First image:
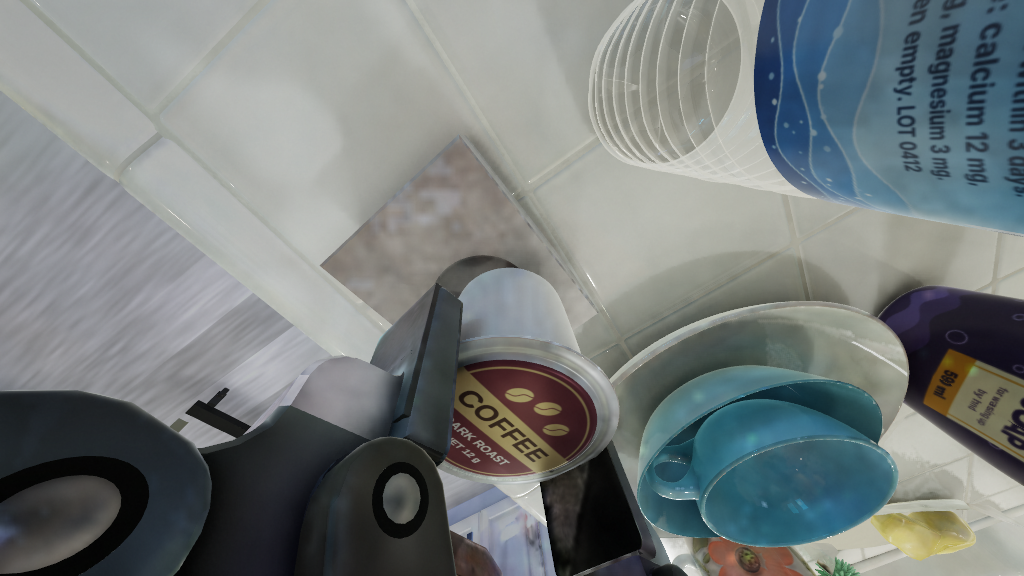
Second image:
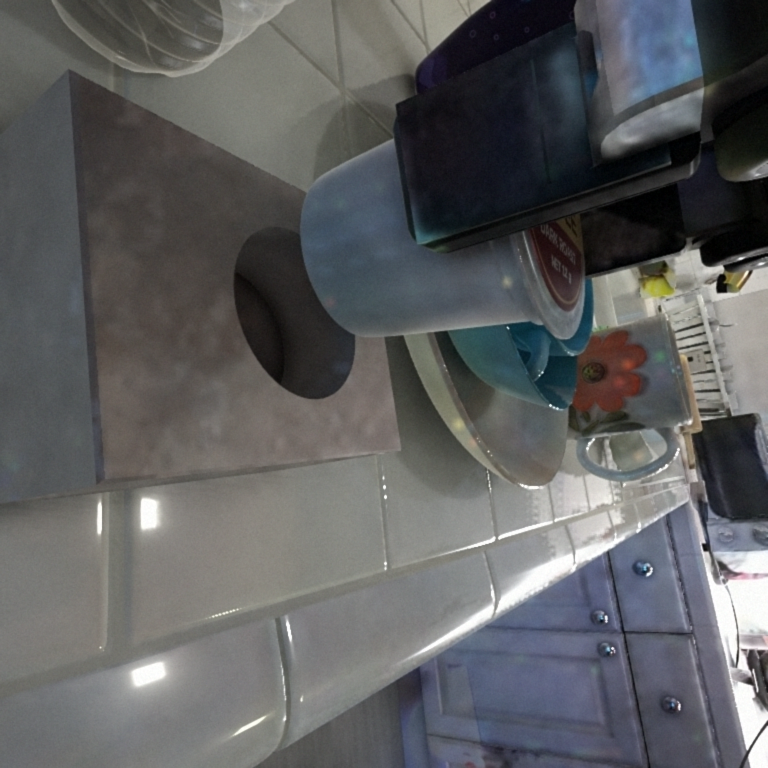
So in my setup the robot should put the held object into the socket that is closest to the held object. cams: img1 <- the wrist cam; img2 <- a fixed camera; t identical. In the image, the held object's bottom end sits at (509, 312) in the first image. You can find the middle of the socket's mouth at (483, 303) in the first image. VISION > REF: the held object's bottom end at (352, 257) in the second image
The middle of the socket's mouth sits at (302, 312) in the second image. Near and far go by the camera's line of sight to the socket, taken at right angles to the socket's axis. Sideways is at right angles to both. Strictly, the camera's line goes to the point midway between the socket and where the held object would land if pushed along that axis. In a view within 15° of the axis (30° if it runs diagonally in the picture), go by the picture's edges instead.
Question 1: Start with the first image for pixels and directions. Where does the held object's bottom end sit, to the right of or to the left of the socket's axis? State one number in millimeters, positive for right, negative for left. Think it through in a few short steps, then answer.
Leading end at (509, 312), socket at (483, 303)
Gap along the axis ≈ 14.1 mm
Pushed straight in, it lands at (506, 294)
Its miss has a component of 23.9 px right
Scale that way ≈ 2.49 px/mm
Offset = 23.9 / 2.49 = 9.6 mm
Answer: +9.6
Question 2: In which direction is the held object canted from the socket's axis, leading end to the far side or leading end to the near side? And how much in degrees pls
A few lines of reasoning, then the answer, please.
If it were straight, the held object would be seen about 31° from end-on
It's seen about 34° from end-on
Its rear end leans 34 - 31 = 3° to the far side, so its leading end points to the near side
Answer: near side, 3°
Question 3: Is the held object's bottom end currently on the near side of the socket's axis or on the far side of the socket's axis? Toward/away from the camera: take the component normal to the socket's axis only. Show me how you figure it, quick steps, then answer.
The first image: leading end at (509, 312), socket at (483, 303)
The second image: leading end at (352, 257), socket at (302, 312)
Let g be the gap along the axis, d the offset away from the first image's camera, and s the offset to the right in the first image
s ≈ 9.6 mm
In the first image it looks 3.3 mm out along the axis: 0.49 g + 0.87 d - 0.07 s = 3.3
In the second image it looks 15.1 mm out along the axis: 0.79 g + 0.32 d + 0.52 s = 15.1
Solving: g = 14.2 mm, d = -3.4 mm
Answer: near side
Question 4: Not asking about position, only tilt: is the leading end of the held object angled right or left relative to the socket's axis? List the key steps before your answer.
Leading end at (509, 312)
30 mm back along its center line: (508, 375)
If it were straight, that would be at (517, 369)
The difference has a component of 9.8 px left
At about 3.68 px/mm, that's 9.8 / 3.68 = 2.7 mm
Its rear end leans asin(2.7 / 30) = 5° that way, so its leading end points right
Answer: right
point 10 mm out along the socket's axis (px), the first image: (483, 316)
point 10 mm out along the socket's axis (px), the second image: (335, 300)
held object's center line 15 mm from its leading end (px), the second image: (408, 241)
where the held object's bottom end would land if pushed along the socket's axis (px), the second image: (305, 276)
